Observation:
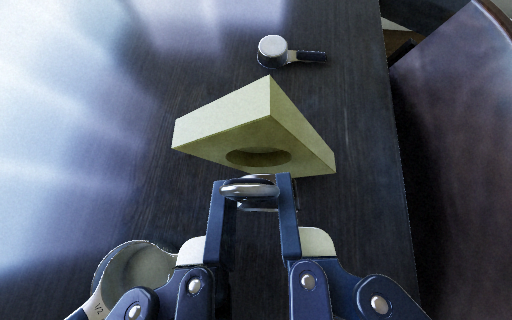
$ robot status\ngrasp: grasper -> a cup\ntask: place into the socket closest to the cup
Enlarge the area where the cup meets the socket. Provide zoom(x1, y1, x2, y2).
zoom(200, 130, 350, 280)
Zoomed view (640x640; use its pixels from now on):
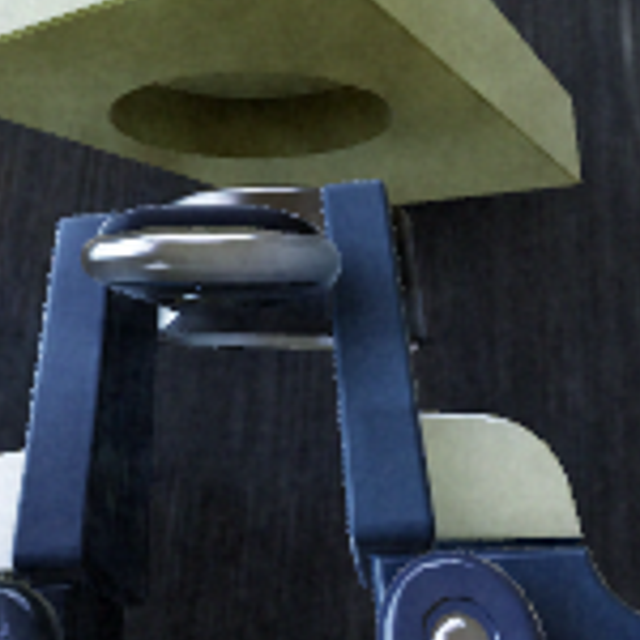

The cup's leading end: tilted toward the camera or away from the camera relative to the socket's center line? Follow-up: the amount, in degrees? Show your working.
If it were straight, the cup would be seen about 79° from end-on
It's seen about 78° from end-on
Its back end leans 79 - 78 = 1° toward the camera, so its leading end points away from the camera
Final answer: away, 1 deg

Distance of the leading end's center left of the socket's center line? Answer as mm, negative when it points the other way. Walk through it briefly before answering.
Leading end at (276, 213), socket at (250, 122)
Gap along the axis ≈ 20.0 mm
Pushed straight in, it lands at (275, 127)
Its miss has a component of 25.1 px right
Scale that way ≈ 4.42 px/mm
Offset = 25.1 / 4.42 = 5.7 mm
Final answer: -5.7
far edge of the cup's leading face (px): (274, 236)
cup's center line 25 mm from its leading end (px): (275, 330)
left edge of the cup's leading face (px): (148, 211)
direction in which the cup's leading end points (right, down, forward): [0.02, -0.95, 0.31]
